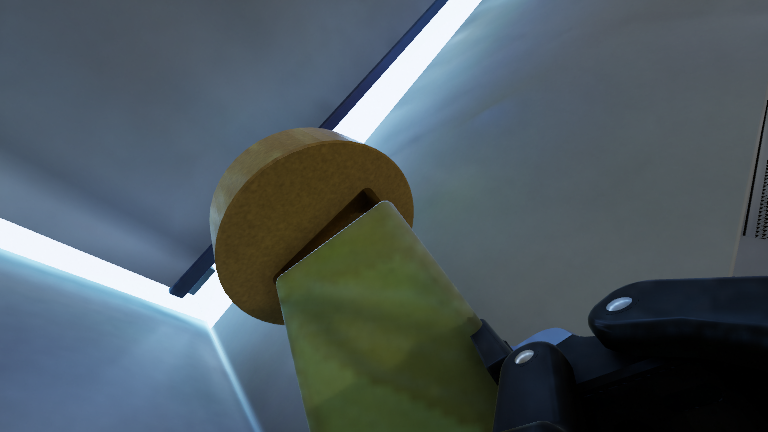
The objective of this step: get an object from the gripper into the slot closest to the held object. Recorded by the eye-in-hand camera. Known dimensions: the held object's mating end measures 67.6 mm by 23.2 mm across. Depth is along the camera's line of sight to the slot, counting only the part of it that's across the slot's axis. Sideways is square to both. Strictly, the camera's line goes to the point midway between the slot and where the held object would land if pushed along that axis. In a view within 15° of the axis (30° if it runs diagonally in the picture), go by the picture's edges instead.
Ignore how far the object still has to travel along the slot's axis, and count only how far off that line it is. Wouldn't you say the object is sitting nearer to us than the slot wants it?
Yes

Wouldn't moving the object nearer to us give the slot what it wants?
No

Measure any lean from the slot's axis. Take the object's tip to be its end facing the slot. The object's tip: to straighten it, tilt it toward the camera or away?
Away, by 10°.

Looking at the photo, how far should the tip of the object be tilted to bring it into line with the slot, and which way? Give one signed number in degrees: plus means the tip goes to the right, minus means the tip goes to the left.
-11°

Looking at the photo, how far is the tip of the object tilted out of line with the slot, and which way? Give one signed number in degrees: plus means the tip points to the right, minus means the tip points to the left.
11°
